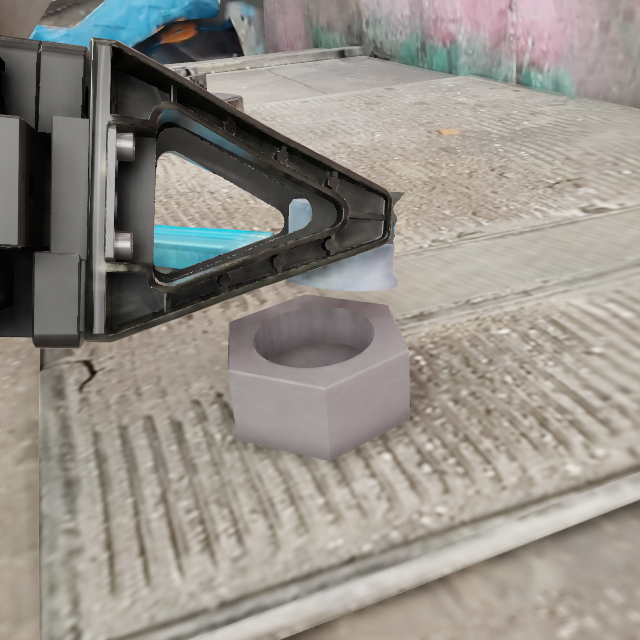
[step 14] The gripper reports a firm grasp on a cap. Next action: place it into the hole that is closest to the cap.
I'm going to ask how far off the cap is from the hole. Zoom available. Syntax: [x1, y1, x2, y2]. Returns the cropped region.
[200, 120, 520, 440]
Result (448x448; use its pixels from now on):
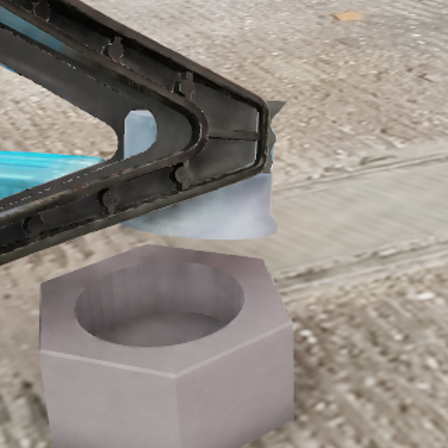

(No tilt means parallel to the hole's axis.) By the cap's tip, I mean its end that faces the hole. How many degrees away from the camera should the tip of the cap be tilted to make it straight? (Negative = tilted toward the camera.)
14°

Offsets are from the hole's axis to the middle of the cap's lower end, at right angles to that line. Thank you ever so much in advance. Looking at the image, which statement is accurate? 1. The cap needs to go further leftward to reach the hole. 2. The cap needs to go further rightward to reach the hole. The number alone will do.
1

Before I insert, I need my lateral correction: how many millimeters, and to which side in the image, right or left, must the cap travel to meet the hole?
8.7 mm, left

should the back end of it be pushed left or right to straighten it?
left

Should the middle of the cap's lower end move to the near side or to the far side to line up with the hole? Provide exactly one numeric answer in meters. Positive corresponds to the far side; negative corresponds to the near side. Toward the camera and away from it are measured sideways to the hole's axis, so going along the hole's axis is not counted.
-0.0067

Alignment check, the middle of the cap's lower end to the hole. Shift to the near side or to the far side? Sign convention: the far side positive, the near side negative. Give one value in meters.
-0.0067
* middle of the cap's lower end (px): (196, 223)
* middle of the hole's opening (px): (159, 300)
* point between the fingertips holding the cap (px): (230, 143)
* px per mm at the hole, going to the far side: 2.4
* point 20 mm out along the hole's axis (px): (152, 210)
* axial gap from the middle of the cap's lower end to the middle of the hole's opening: 0.0136 m
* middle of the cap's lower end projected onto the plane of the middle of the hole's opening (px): (200, 282)
